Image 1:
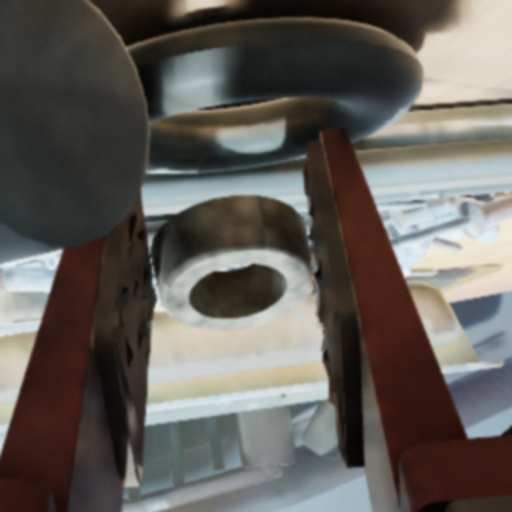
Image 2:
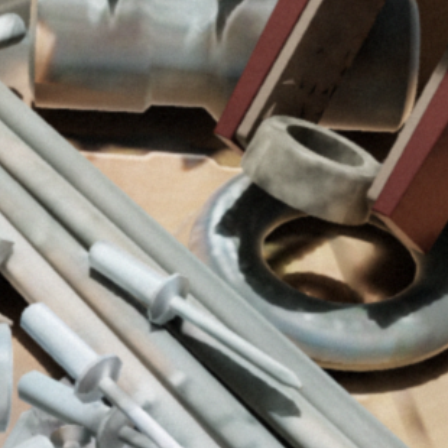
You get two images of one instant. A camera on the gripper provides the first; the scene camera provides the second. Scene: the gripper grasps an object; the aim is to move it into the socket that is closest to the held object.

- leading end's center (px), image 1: (228, 244)
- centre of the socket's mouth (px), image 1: (242, 136)
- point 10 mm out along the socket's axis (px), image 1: (251, 207)
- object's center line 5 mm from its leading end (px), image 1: (234, 272)
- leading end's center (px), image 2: (304, 189)
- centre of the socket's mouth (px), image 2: (343, 236)
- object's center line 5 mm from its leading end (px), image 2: (317, 163)
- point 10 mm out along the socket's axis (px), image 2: (351, 191)
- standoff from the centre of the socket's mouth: 13.4 mm
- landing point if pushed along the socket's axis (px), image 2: (294, 251)
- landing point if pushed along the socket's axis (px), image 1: (217, 154)

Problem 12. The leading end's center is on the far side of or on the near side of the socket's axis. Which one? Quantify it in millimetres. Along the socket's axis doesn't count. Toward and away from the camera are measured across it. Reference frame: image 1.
far side, 9.0 mm

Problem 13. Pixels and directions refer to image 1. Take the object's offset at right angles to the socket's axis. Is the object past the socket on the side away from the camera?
Yes

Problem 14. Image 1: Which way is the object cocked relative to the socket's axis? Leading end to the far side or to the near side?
far side

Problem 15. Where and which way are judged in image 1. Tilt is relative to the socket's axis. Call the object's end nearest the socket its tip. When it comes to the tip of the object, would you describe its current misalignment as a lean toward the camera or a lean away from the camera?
Away

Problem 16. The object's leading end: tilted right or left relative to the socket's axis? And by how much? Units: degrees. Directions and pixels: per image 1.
left, 3°

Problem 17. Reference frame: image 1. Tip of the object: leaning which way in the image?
Left
